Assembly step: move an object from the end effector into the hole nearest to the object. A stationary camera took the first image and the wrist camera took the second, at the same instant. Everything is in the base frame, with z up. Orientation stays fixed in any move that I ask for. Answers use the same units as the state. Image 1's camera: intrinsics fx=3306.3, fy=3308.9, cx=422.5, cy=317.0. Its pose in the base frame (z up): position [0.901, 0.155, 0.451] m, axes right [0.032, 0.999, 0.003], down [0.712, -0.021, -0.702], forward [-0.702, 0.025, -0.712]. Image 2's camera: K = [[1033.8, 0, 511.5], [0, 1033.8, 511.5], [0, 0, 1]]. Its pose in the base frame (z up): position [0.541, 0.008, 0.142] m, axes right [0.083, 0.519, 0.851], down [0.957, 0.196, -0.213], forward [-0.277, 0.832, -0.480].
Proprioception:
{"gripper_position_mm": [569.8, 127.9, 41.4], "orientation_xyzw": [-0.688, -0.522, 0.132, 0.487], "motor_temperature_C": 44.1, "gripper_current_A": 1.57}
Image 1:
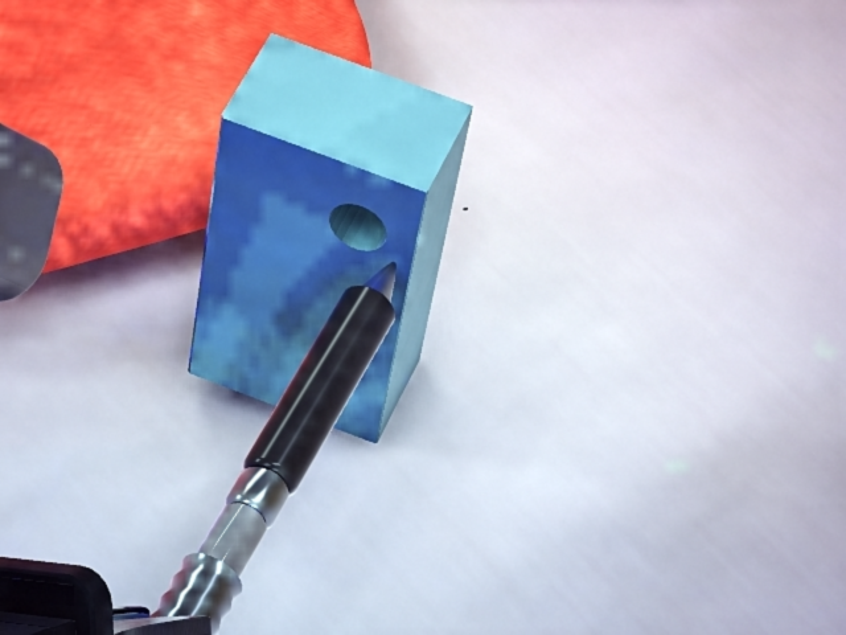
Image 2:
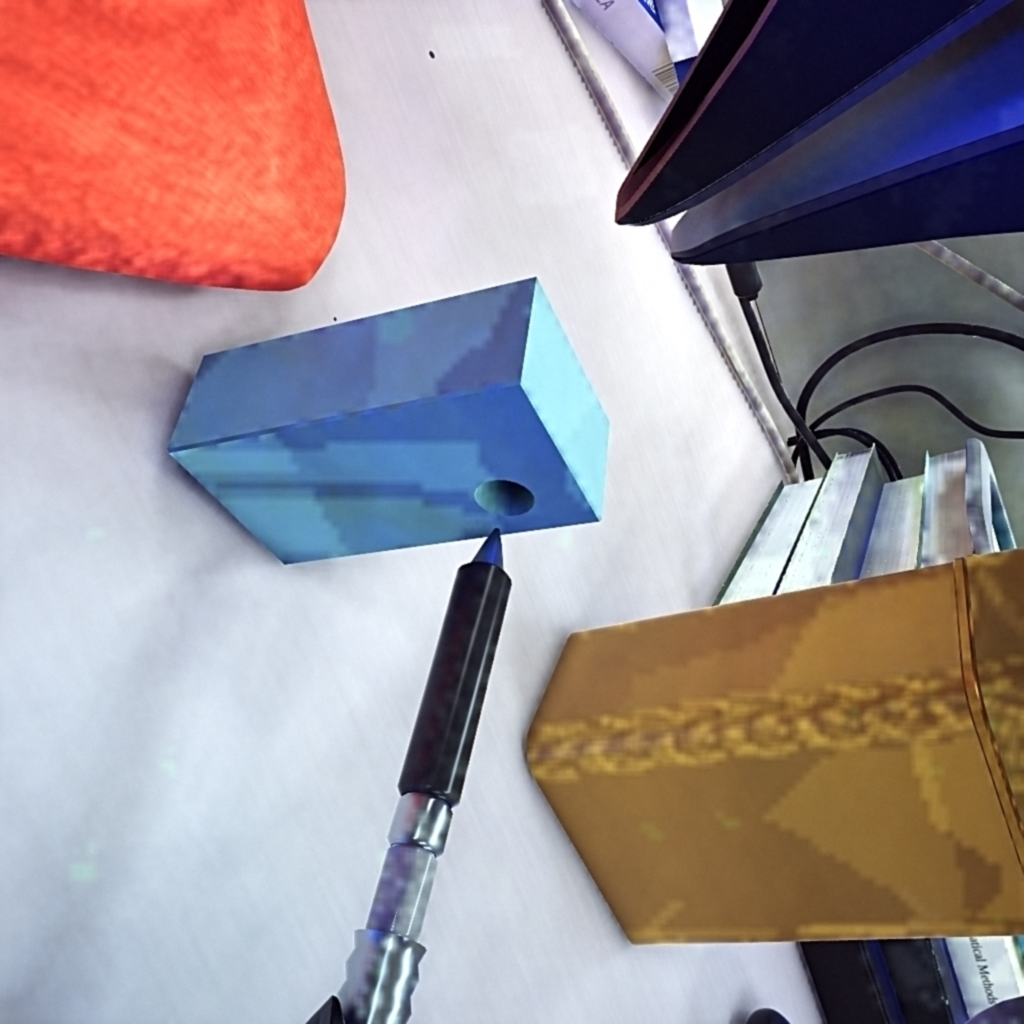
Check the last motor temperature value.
44.1 C

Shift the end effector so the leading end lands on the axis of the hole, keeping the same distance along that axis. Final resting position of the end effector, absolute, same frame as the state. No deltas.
[567.2, 121.5, 47.1]
